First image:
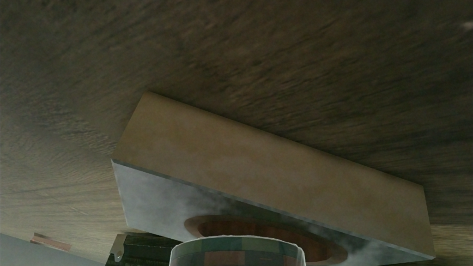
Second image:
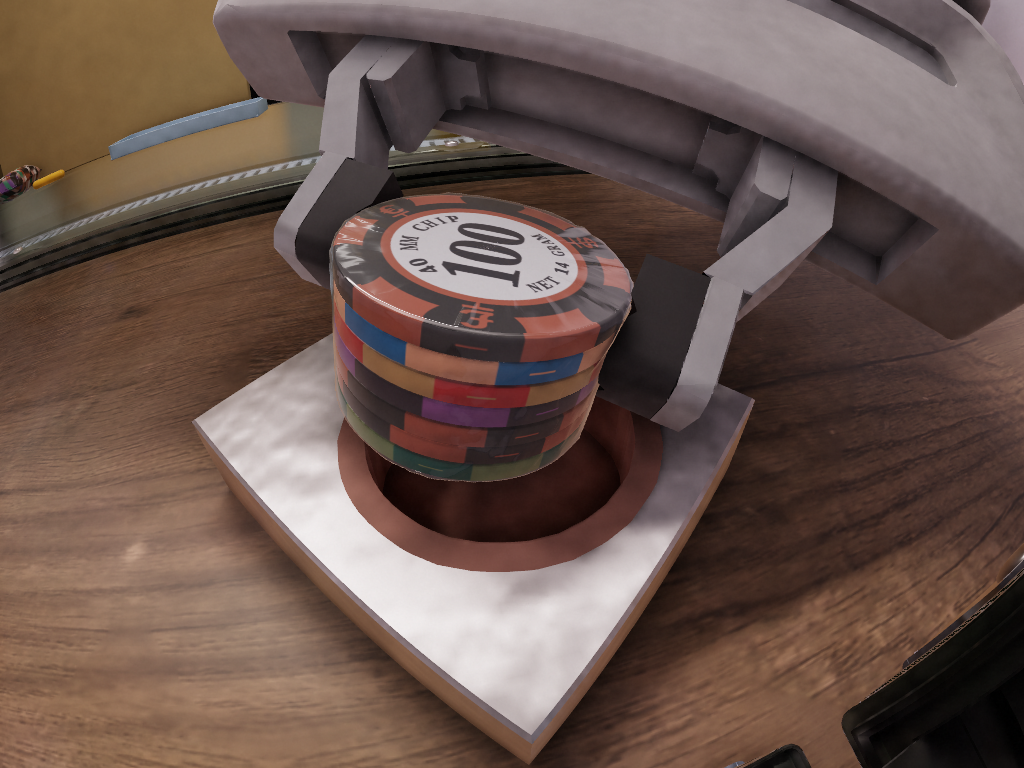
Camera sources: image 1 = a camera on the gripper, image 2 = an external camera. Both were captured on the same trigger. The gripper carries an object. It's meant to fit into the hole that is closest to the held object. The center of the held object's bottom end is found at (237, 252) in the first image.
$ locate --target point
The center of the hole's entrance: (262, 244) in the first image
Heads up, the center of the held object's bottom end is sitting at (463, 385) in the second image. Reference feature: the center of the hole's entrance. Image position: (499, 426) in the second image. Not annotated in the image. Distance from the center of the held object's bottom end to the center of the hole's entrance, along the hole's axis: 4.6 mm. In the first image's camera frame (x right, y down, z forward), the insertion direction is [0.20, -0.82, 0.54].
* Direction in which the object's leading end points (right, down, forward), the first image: [0.01, -0.80, 0.59]
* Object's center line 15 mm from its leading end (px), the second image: (476, 307)
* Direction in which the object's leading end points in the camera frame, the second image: [-0.18, 0.74, 0.64]
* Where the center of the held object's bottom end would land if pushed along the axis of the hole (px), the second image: (465, 406)
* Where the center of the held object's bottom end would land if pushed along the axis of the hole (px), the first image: (240, 237)
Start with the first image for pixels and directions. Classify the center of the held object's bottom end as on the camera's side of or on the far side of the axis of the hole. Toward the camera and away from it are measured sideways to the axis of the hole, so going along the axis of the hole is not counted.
Camera's side
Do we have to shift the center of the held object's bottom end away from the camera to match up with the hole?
Yes
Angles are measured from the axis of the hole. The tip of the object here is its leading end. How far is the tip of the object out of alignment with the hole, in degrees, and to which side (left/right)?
11 degrees, left
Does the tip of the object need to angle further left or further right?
Further right
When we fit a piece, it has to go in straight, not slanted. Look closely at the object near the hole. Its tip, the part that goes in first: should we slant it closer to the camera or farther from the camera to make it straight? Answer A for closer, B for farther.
A
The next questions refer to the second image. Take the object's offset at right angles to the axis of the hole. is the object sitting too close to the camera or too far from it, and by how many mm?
too far from the camera, 5.4 mm
